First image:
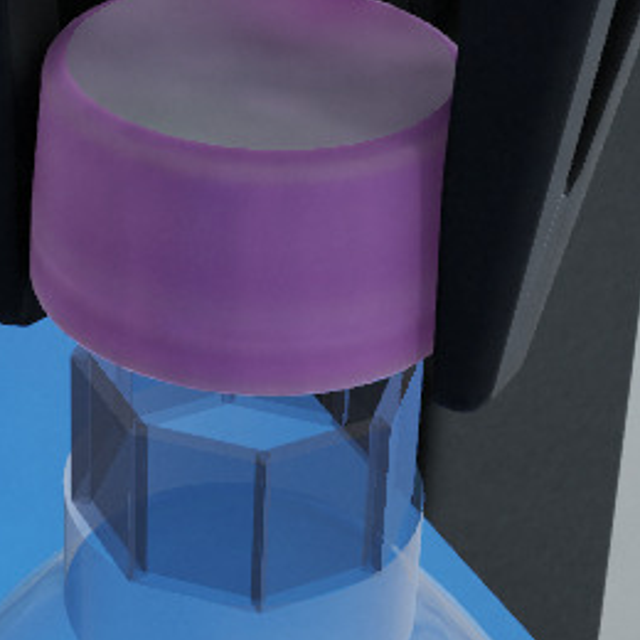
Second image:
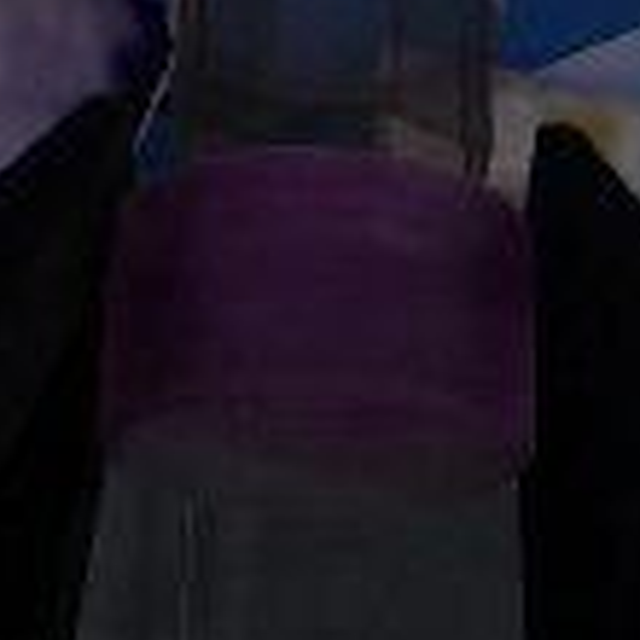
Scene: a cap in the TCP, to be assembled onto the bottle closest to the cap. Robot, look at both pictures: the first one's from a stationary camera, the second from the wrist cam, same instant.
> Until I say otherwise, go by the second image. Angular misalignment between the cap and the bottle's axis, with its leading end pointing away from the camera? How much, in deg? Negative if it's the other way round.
+5
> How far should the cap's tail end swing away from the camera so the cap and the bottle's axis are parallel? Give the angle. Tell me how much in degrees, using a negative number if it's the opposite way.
+5
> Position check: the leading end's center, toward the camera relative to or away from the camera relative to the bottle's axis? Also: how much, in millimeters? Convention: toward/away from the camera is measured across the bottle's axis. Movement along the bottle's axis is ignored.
0 mm
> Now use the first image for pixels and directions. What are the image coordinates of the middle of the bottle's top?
[247, 352]
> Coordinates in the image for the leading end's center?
[246, 279]
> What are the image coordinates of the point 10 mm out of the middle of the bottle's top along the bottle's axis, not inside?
[251, 234]
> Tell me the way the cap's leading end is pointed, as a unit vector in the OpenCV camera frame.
[0.00, 0.90, 0.43]
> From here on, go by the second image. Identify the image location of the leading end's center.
[323, 244]
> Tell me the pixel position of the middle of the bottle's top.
[330, 171]
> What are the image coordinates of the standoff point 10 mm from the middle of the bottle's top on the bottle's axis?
[325, 298]
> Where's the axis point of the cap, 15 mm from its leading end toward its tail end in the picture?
[316, 440]
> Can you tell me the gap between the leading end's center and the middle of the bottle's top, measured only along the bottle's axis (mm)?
6 mm
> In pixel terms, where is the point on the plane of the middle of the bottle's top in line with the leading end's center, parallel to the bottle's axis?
[326, 169]
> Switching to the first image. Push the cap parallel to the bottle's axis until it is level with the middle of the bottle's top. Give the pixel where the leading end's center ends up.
[244, 348]
